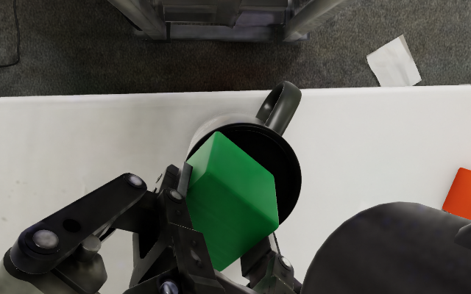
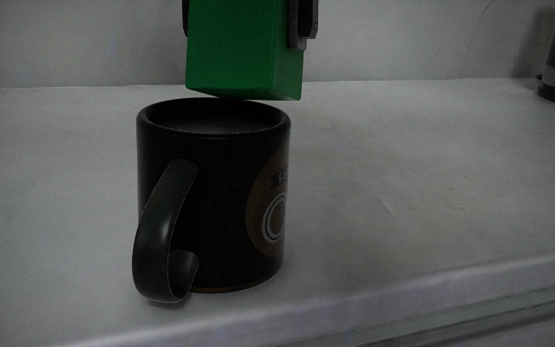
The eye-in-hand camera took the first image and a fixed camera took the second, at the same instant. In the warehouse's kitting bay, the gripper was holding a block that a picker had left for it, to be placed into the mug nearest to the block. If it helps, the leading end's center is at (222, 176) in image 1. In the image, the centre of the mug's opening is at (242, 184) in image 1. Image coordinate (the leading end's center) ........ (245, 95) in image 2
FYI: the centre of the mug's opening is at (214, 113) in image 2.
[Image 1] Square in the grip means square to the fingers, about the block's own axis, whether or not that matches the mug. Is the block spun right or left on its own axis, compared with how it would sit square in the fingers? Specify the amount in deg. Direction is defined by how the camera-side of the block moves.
5° right
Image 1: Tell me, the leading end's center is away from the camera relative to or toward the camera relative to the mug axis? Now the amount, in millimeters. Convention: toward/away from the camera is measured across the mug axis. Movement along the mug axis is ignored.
12.1 mm toward
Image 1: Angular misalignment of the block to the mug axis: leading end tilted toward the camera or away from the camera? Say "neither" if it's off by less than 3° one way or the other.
toward
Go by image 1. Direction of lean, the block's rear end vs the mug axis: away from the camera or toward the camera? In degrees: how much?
16° away
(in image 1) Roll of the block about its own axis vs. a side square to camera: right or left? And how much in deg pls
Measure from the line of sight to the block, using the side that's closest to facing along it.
33° right
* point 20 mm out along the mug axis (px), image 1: (245, 193)
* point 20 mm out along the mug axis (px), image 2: (215, 78)
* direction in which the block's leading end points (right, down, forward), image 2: [-0.06, 1.00, 0.04]
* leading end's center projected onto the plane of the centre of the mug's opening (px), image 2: (244, 116)
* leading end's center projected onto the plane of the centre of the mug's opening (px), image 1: (221, 171)
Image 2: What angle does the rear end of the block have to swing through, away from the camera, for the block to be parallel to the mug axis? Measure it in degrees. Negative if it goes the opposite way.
-19
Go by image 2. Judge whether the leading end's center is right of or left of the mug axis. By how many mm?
16.8 mm right
